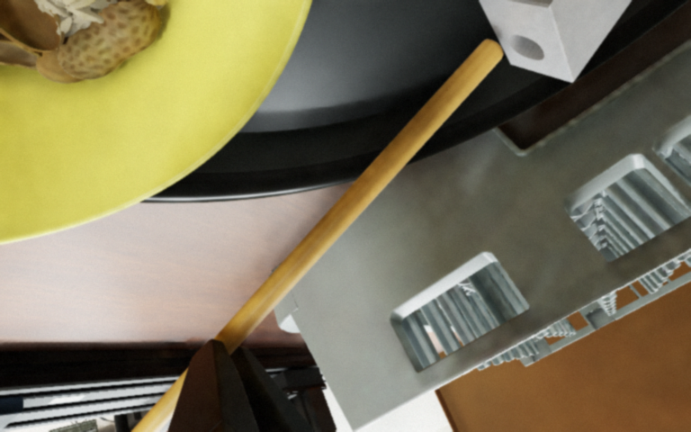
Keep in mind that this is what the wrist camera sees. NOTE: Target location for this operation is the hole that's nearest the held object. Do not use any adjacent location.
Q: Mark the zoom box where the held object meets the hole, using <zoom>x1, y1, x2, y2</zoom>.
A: <zoom>430, 0, 610, 180</zoom>
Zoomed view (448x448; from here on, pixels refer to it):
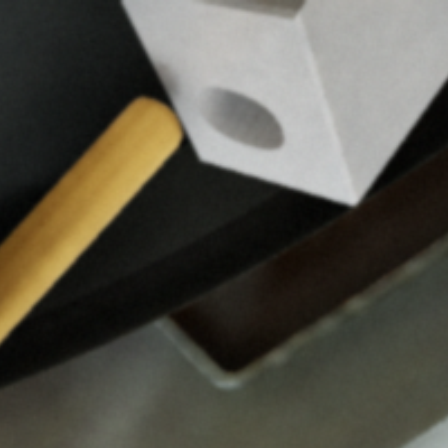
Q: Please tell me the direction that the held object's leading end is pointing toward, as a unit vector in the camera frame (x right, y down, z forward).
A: [0.67, -0.73, -0.12]
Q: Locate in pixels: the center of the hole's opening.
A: (238,118)
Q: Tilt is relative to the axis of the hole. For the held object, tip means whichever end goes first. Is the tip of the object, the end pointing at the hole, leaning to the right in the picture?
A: Yes
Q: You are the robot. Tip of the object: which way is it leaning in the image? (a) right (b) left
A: a
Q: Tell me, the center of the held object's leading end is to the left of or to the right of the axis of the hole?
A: left
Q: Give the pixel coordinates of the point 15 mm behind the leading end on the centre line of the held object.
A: (69,217)
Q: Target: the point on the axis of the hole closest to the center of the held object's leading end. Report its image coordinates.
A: (223,141)
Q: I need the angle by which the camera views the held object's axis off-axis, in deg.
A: 68°
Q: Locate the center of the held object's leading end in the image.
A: (163,115)
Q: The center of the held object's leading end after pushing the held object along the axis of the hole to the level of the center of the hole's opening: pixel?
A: (177,93)
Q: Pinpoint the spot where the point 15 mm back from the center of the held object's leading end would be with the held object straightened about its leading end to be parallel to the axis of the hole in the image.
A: (85,230)
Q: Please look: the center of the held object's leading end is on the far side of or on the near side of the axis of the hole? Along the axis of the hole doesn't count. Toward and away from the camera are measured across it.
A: far side
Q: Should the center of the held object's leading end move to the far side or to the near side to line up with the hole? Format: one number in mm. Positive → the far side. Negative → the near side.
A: -2.5
